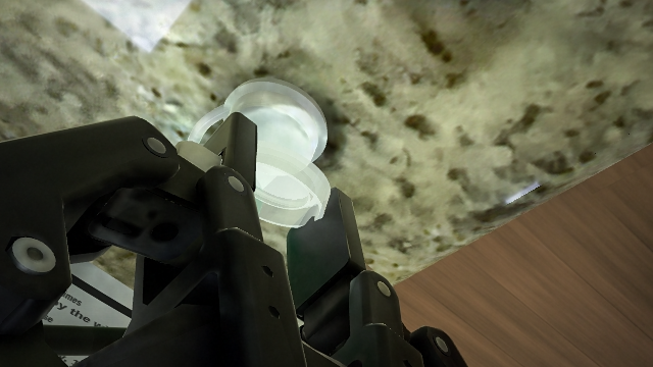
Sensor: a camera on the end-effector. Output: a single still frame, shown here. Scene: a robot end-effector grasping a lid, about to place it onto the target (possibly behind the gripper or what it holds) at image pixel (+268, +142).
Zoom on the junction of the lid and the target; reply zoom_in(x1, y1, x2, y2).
zoom_in(180, 30, 390, 240)
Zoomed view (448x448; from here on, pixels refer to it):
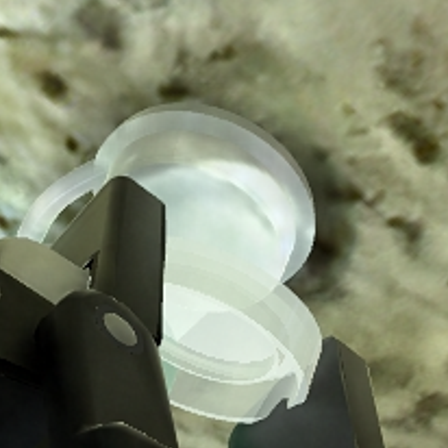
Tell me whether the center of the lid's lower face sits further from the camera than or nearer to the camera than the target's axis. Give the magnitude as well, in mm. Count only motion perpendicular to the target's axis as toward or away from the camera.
Further, 1.4 mm
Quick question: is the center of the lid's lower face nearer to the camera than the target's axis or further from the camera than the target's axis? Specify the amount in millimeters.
Further, 1.4 mm
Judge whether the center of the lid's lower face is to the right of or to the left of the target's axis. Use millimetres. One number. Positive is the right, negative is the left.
5.9
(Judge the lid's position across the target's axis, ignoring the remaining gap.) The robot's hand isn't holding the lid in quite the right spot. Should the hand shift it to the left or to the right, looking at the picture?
It should shift it to the left.
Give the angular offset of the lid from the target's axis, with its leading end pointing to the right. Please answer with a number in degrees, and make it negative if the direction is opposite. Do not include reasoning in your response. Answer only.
4
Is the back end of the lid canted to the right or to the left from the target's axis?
Left
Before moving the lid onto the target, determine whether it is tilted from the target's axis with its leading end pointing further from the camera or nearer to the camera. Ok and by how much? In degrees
Nearer, 18 degrees
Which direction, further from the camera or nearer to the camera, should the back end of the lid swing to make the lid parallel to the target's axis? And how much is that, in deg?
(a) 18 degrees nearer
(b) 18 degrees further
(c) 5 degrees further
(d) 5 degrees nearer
a
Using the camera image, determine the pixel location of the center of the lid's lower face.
(209, 310)
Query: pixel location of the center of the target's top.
(189, 240)
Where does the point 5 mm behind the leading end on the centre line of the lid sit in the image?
(195, 341)
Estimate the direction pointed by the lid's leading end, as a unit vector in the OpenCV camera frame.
[0.33, -0.80, 0.49]
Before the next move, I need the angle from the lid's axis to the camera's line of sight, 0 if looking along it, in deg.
62 degrees
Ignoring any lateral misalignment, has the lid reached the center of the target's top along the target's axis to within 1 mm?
No
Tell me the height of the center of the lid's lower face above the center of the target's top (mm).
9.8 mm
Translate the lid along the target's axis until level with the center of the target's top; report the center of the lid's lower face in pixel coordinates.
(226, 264)
